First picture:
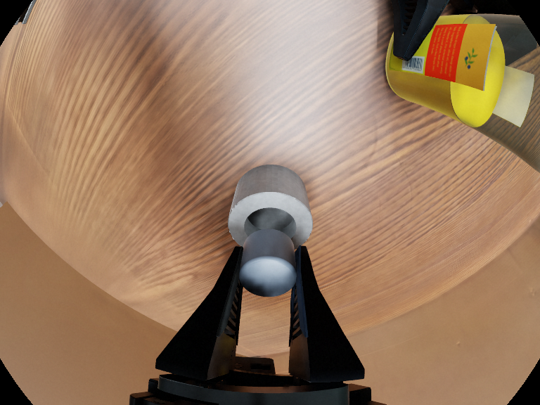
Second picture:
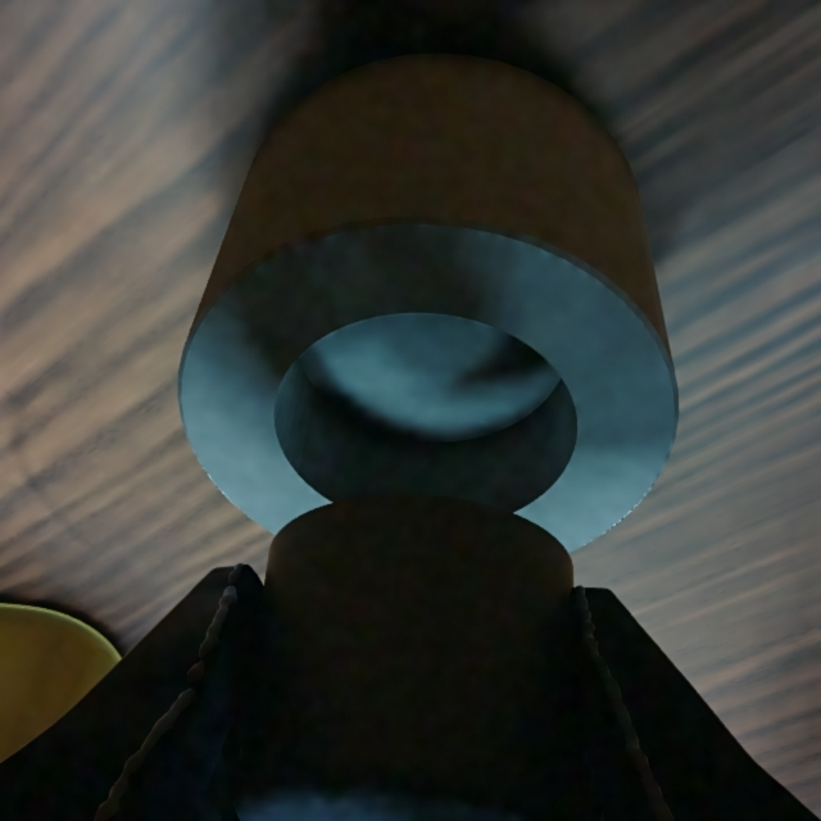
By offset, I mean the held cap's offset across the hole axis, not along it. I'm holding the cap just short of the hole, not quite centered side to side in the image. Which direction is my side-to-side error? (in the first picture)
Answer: Leftward.
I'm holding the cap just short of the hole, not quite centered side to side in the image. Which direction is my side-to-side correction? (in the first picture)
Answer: Rightward.
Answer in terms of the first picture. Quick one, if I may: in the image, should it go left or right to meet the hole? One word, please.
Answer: right
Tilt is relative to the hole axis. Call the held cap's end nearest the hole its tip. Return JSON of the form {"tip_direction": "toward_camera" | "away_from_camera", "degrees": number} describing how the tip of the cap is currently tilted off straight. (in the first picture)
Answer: {"tip_direction": "away_from_camera", "degrees": 11}
